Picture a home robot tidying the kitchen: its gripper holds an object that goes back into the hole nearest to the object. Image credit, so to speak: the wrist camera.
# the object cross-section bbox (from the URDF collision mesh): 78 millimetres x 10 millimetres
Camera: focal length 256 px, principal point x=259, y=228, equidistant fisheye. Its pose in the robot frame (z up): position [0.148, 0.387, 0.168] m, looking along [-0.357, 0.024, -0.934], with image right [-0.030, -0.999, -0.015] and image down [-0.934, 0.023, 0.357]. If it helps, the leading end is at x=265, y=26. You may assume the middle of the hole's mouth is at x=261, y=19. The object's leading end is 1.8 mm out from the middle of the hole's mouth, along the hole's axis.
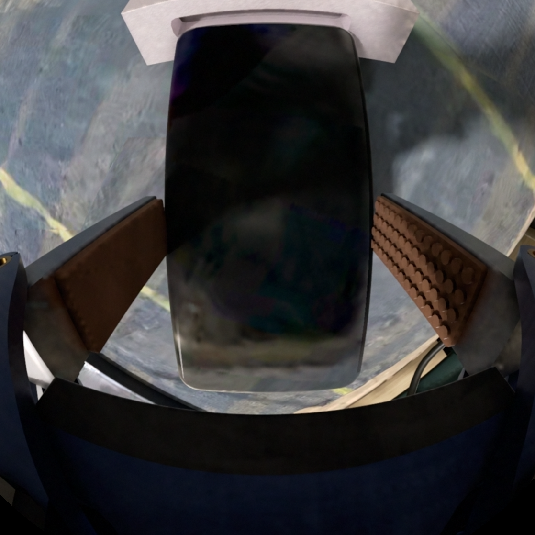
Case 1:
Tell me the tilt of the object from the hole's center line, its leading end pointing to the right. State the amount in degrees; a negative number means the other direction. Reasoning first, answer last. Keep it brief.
Leading end at x=265, y=26
50 mm back along its center line: x=268, y=124
If it were straight, that would be at x=270, y=107
The difference has a component of 2.7 px to the left
At about 2.85 px/mm, that's 2.7 / 2.85 = 0.9 mm
Its rear end leans asin(0.9 / 50) = 1° that way, so its leading end points to the right
Final answer: 1
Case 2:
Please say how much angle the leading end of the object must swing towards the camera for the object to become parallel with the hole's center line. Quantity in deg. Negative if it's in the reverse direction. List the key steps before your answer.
Leading end at x=265, y=26
50 mm back along its center line: x=268, y=124
If it were straight, that would be at x=270, y=107
The difference has a component of 20.1 px further from the camera
At about 1.64 px/mm, that's 20.1 / 1.64 = 12.3 mm
Its rear end leans asin(12.3 / 50) = 14° that way, so its leading end points nearer to the camera
Final answer: -14
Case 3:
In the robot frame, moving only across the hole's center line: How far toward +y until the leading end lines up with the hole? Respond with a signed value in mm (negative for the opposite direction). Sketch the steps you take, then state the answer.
Move to the right ≈ -1.8 mm, along [0.01, -1.00, 0.02]
Move further from the camera ≈ -2.6 mm, along [-0.54, -0.03, -0.84]
y: -1.8 × -1.0 + -2.6 × -0.03 = 1.9 mm
Final answer: 1.9
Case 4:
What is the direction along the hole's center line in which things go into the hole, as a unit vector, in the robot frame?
[0.84, 0.00, -0.54]
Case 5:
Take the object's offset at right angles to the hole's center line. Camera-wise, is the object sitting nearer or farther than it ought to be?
farther
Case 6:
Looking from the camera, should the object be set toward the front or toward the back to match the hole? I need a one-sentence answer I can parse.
It should be set toward the front.
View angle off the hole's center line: 32°
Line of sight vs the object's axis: 48°
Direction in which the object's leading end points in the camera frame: [-0.01, -1.00, -0.05]
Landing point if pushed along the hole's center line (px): x=265, y=24
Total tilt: 14°
